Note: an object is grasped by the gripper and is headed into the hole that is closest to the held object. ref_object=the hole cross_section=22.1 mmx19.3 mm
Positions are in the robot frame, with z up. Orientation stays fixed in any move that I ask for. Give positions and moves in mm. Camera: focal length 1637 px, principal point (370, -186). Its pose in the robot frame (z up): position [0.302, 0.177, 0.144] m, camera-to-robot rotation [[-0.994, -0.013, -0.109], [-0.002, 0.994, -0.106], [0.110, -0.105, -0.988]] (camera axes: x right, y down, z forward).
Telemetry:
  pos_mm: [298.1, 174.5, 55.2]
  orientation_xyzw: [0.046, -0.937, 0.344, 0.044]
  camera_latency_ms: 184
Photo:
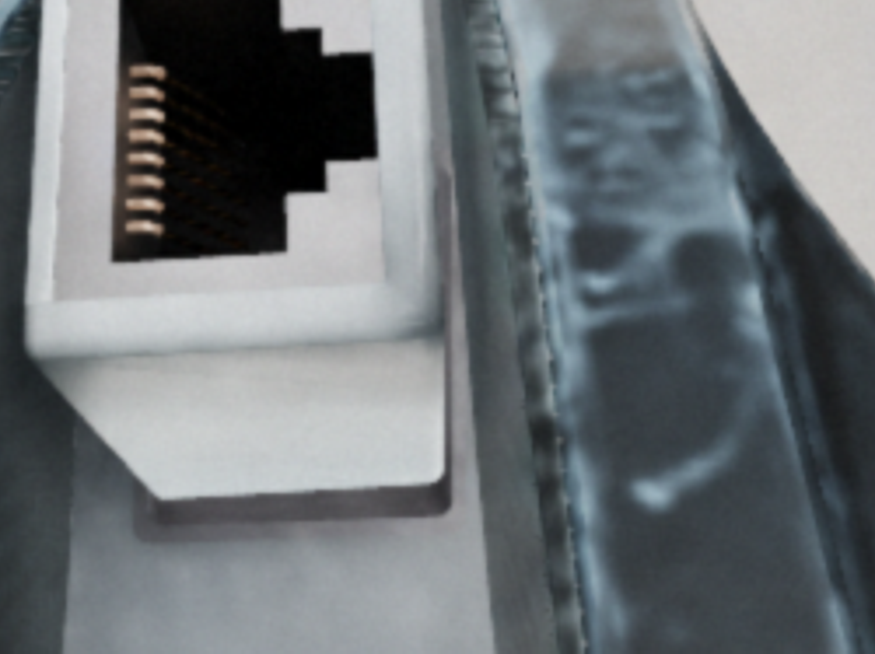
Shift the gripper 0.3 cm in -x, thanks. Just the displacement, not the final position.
[-3.0, 0.0, 0.0]

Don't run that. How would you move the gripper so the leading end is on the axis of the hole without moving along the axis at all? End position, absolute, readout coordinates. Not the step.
[297.1, 177.3, 55.2]
